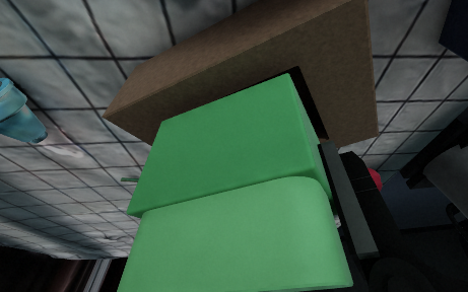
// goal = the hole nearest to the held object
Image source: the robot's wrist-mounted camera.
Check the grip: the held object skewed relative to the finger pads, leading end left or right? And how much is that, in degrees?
0°
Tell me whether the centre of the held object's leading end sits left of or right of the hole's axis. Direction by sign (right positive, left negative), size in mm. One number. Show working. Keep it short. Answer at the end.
Leading end at (251, 136), hole at (261, 129)
Gap along the axis ≈ 9.0 mm
Pushed straight in, it lands at (250, 122)
Its miss has a component of 10.8 px left
Scale that way ≈ 1.75 px/mm
Offset = 10.8 / 1.75 = 6.2 mm
Answer: -6.2
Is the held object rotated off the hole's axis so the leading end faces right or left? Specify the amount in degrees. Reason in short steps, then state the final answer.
Leading end at (251, 136)
50 mm back along its center line: (255, 264)
If it were straight, that would be at (258, 263)
The difference has a component of 3.5 px left
At about 3.02 px/mm, that's 3.5 / 3.02 = 1.2 mm
Its rear end leans asin(1.2 / 50) = 1° that way, so its leading end points right
Answer: Right, 1°
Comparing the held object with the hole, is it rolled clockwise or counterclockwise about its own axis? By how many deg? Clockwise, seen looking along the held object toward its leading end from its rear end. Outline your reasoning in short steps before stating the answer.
Across its leading end, its midline runs from (201, 151) to (308, 117)
Matched to the hole, that would run from (202, 152) to (308, 116)
So it's rolled about 1° clockwise
Answer: Clockwise, 1°
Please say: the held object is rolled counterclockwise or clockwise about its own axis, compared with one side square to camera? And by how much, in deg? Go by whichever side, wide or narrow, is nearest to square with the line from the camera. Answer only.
Counterclockwise, 25°
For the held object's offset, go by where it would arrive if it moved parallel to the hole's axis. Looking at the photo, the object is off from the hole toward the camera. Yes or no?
Yes
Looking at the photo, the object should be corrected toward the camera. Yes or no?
No
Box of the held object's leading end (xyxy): [160, 71, 322, 172]
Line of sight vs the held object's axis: 56°
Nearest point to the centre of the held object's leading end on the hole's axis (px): (263, 142)
